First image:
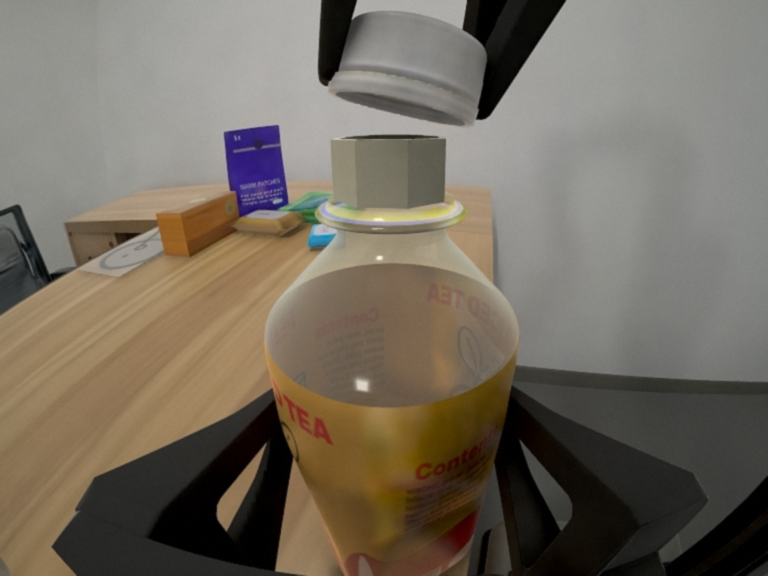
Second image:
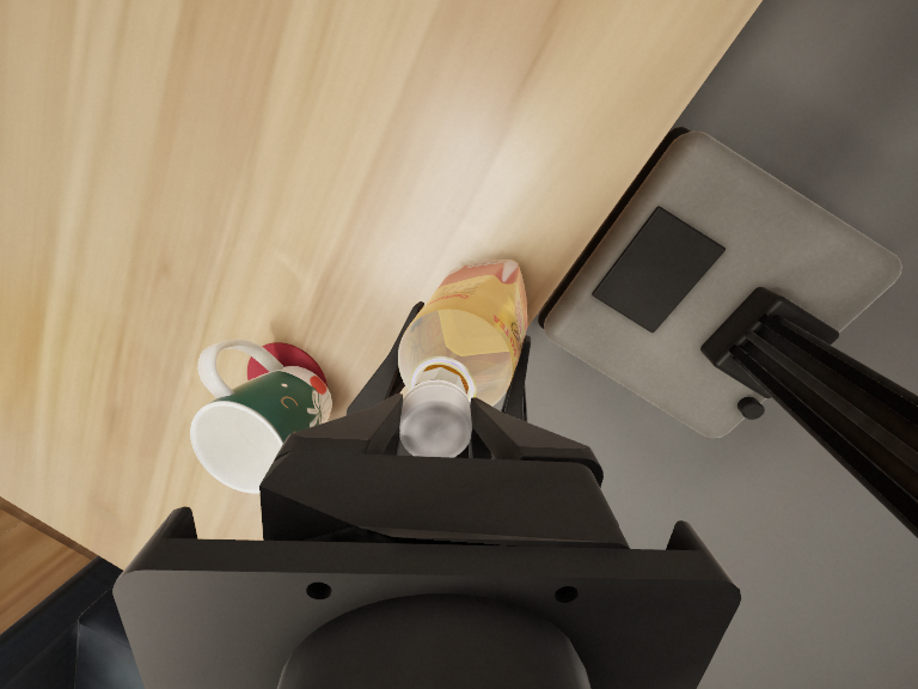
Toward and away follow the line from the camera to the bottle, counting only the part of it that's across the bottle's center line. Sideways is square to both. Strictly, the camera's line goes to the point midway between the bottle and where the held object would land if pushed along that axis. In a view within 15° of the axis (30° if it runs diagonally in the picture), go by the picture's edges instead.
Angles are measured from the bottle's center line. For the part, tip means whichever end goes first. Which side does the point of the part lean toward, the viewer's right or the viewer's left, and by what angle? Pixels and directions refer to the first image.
The viewer's left, 14°
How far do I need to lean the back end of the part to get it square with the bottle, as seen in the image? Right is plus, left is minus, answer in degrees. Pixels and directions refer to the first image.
-14°
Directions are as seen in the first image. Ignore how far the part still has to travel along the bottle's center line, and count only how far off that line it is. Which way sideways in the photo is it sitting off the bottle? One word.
right
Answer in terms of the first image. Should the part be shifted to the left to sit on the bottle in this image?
Yes
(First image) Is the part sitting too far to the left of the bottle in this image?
No
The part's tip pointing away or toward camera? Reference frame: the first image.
toward
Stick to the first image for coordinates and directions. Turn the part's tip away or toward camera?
away
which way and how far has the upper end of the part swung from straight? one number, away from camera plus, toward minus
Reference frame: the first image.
+5°
